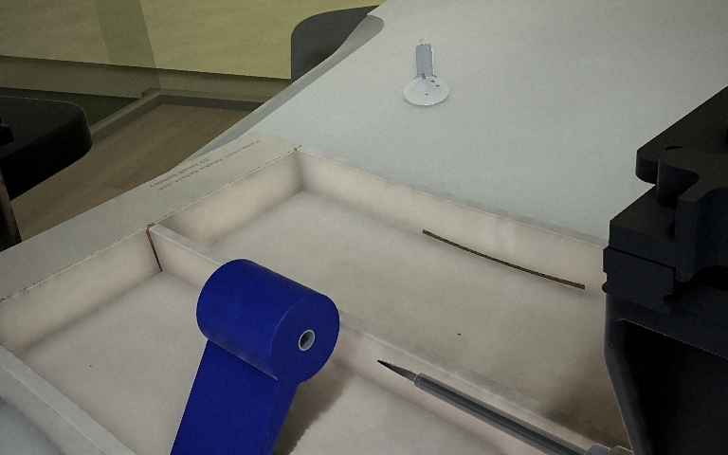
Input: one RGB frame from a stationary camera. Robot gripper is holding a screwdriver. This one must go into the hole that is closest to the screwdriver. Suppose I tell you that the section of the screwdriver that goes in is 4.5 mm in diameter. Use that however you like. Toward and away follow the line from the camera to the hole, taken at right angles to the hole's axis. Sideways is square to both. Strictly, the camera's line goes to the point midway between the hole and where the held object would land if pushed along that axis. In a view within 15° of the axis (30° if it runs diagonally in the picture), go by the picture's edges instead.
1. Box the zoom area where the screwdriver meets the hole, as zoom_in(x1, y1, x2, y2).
zoom_in(270, 215, 510, 455)
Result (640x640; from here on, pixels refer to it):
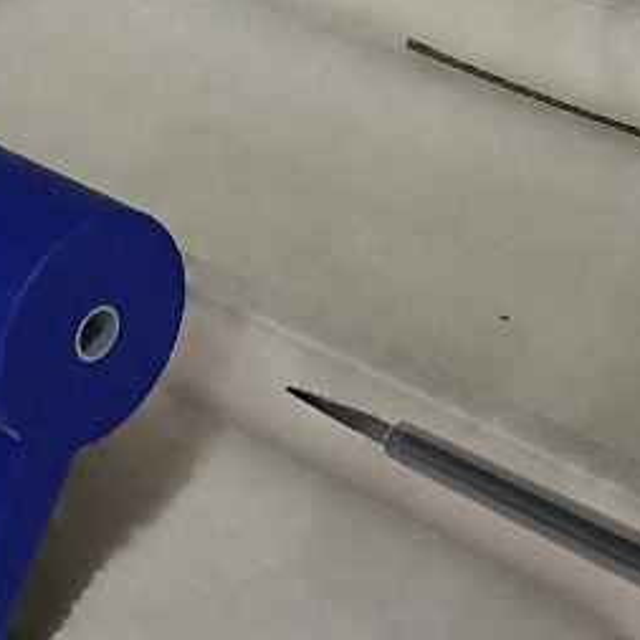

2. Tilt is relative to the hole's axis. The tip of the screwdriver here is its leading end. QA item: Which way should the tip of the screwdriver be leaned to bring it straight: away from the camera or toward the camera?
The tip should be leaned 4.3° toward the camera.

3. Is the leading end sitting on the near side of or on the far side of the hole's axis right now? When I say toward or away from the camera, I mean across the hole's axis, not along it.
far side

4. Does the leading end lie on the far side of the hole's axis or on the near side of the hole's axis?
far side

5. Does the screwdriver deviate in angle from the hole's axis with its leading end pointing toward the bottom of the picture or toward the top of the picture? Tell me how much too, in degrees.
0.6° down

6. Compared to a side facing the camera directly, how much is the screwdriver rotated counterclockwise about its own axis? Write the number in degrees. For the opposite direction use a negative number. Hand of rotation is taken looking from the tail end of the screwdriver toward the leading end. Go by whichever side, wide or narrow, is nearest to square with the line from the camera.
10.8

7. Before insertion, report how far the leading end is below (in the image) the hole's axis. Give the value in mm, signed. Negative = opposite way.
-4

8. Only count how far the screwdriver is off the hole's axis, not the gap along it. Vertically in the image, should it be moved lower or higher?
Lower
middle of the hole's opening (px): (97, 333)
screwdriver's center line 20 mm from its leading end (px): (438, 459)
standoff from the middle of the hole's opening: 20 mm
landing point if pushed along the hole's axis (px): (161, 321)
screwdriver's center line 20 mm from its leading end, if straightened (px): (444, 465)
